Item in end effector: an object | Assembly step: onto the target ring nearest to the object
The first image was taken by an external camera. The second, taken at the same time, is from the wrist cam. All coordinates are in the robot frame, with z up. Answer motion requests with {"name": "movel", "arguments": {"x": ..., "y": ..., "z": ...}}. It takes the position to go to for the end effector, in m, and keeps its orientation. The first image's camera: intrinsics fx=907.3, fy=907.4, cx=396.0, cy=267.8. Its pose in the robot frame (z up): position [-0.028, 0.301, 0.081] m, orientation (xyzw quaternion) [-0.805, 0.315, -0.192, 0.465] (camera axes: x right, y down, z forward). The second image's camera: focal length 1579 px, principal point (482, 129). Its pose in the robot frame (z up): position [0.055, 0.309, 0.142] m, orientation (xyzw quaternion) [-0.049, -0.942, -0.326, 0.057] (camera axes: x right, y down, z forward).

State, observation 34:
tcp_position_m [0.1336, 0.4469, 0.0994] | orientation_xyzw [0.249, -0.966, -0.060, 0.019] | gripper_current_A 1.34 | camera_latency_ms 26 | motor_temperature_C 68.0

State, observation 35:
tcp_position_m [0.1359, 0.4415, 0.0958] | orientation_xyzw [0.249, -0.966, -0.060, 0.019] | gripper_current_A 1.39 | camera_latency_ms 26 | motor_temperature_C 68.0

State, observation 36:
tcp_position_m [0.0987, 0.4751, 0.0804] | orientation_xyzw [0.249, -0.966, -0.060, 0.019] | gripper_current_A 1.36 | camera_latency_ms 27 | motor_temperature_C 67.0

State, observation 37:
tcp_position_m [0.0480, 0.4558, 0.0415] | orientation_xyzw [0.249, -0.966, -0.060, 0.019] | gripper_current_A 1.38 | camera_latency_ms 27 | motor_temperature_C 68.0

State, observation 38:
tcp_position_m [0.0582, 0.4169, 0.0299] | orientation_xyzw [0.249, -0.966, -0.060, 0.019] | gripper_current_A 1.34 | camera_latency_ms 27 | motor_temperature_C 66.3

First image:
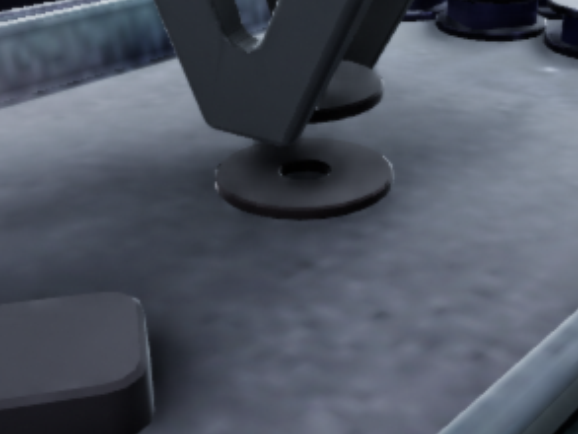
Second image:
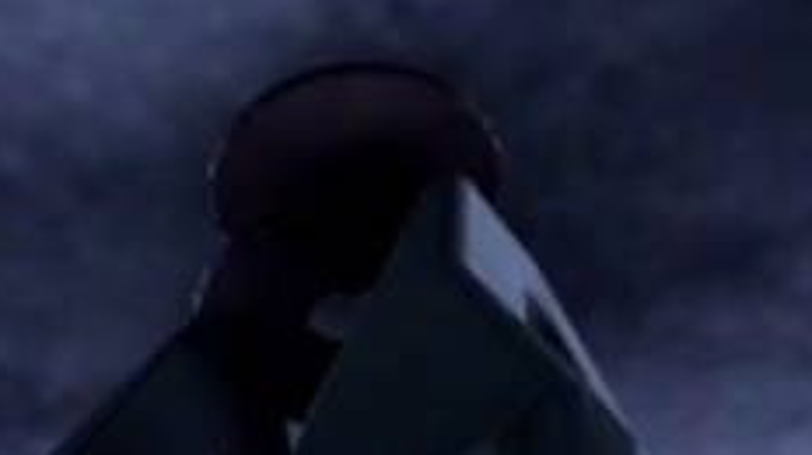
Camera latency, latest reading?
27 ms
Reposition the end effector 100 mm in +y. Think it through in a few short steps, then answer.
Now at [0.0582, 0.4169, 0.0299]
Move by [0.0000, 0.1000, 0.0000]
x: 0.0582 + 0.0000 = 0.0582
y: 0.4169 + 0.1000 = 0.5169
z: 0.0299 + 0.0000 = 0.0299
Final answer: {"name": "movel", "arguments": {"x": 0.0582, "y": 0.5169, "z": 0.0299}}
